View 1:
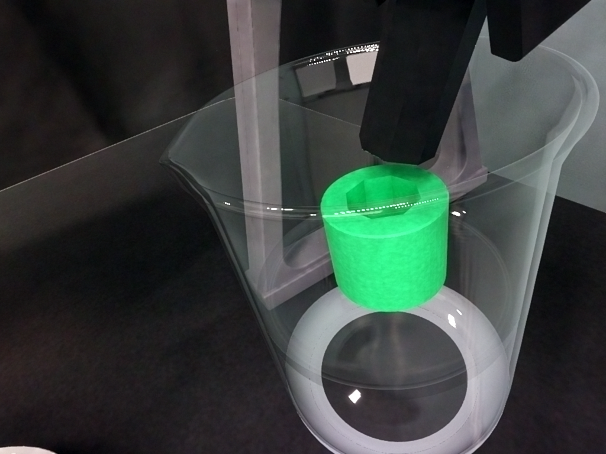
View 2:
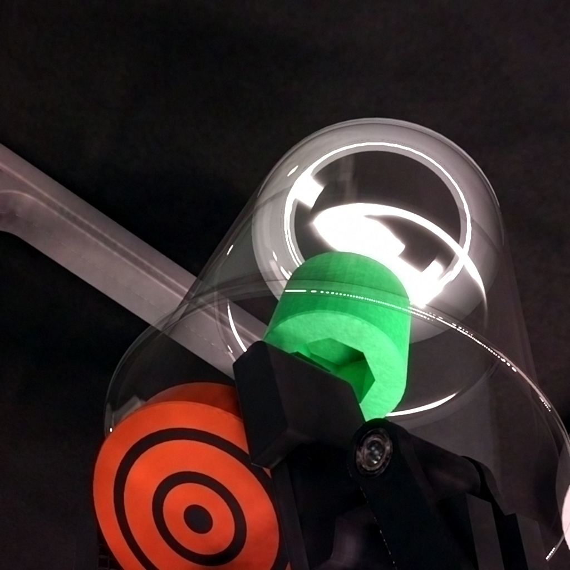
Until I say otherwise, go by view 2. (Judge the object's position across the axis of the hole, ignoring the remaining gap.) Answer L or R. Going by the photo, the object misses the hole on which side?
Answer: L
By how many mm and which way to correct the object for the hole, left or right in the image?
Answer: 6 mm right
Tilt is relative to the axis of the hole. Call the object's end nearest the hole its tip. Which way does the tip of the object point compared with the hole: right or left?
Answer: Right
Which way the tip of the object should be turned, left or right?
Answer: It should be turned to the left.
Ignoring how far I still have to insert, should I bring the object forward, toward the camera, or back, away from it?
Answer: I should bring it back.
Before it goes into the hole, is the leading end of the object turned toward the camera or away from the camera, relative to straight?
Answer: away
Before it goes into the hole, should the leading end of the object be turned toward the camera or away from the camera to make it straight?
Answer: toward
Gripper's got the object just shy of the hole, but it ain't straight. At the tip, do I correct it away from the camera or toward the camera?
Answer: Toward
